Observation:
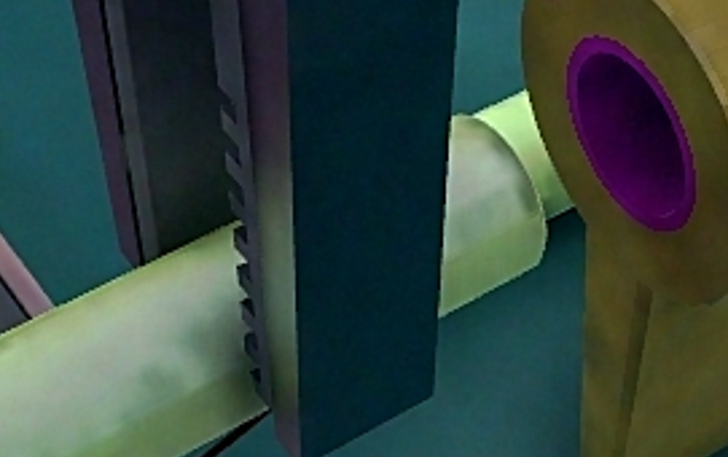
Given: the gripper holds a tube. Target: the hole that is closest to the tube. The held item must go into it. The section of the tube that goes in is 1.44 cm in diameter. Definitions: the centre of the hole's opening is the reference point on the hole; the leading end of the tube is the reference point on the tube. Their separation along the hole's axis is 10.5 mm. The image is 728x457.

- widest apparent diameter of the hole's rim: 179 px
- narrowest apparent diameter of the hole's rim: 84 px
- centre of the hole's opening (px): (629,136)
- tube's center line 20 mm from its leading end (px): (303,289)

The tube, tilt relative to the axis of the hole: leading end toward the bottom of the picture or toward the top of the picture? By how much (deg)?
up, 1°
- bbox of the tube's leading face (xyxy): [455, 108, 554, 262]
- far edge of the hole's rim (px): (592,153)
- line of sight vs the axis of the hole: 62°
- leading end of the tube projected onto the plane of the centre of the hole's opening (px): (602,139)

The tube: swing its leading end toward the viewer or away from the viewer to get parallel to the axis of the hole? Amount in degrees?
away, 1°

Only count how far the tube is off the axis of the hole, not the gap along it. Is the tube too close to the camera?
No.

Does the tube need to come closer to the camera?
Yes.
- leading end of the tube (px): (504,186)
